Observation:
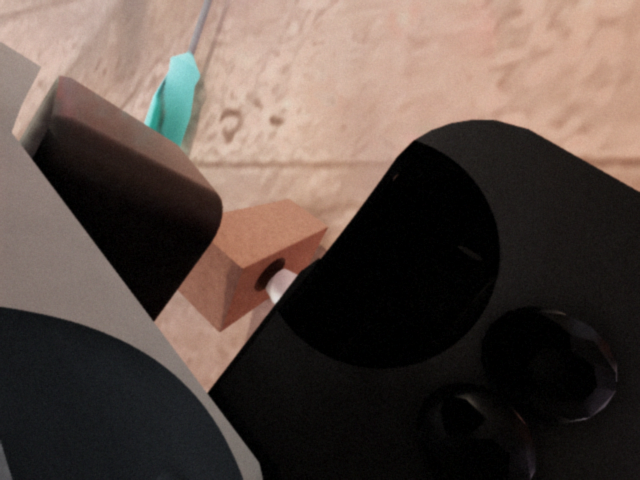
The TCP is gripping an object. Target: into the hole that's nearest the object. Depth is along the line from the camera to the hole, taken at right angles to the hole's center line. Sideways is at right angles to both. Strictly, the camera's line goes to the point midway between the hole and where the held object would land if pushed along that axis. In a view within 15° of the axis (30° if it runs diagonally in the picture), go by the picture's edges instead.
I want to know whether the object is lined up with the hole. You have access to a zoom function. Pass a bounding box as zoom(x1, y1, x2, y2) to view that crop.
zoom(210, 210, 310, 310)
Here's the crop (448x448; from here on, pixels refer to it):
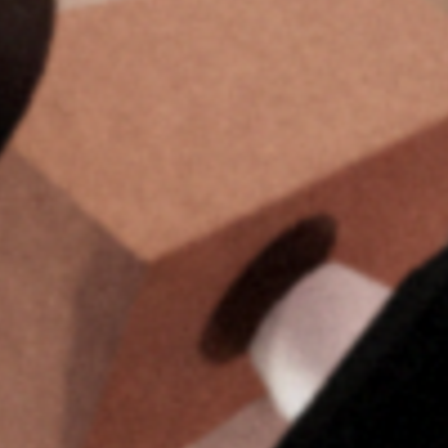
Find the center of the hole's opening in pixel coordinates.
[271, 290]
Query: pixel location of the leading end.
[297, 311]
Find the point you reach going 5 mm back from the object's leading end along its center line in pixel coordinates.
[328, 341]
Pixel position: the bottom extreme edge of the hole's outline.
[204, 366]
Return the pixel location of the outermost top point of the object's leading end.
[343, 262]
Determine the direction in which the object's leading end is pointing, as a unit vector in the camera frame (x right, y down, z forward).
[-0.75, -0.60, 0.28]
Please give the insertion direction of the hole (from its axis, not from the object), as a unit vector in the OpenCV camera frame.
[-0.78, -0.57, 0.27]
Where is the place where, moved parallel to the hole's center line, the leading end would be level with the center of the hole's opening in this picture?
[271, 289]
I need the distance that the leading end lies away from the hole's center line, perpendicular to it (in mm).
0.2 mm
